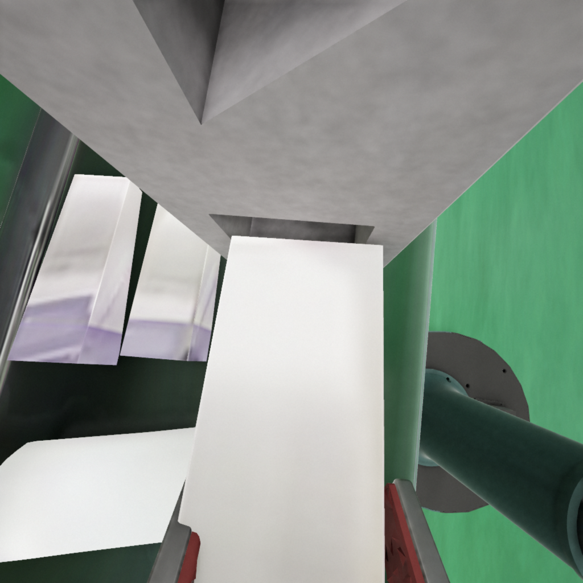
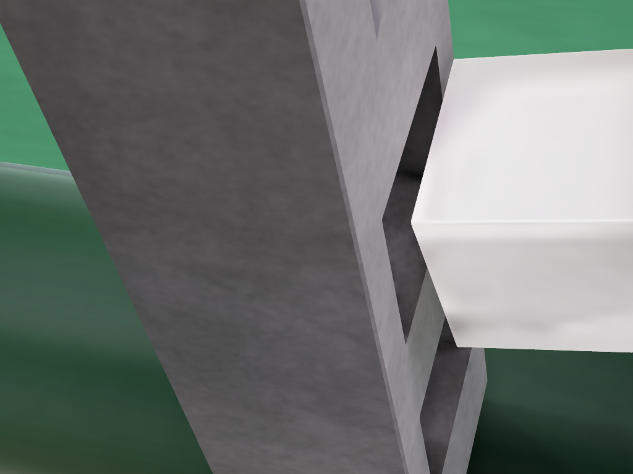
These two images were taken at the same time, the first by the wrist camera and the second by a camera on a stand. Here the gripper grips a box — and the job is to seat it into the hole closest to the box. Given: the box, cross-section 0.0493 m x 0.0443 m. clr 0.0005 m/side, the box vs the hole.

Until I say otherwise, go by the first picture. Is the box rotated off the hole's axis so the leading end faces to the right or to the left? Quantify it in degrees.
1° left
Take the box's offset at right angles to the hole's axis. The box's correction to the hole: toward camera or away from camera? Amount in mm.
Toward camera, 6.5 mm.
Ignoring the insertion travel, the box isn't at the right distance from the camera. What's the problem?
It's too far from the camera.
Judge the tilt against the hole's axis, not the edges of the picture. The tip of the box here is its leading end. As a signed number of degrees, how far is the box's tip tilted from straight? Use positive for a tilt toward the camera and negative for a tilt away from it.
-9°
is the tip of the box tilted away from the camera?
yes
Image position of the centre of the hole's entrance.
(294, 245)
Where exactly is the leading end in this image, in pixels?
(305, 267)
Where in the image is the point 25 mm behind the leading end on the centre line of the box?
(299, 328)
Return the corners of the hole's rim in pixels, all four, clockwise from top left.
(207, 213), (375, 226), (352, 266), (246, 256)
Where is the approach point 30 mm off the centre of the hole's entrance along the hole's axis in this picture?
(285, 323)
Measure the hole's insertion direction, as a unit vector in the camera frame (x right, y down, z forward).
[0.12, -0.98, 0.14]
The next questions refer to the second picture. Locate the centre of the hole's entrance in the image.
(420, 196)
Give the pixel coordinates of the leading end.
(455, 203)
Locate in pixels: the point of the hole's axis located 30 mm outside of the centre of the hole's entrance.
(555, 211)
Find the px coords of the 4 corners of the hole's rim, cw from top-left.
(436, 44), (451, 178), (405, 345), (381, 219)
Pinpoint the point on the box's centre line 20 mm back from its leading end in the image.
(542, 202)
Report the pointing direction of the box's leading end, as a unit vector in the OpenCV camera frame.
[-0.92, 0.00, 0.38]
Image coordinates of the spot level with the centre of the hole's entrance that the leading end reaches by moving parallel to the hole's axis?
(428, 200)
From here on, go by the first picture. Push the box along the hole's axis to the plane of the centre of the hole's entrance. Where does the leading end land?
(307, 251)
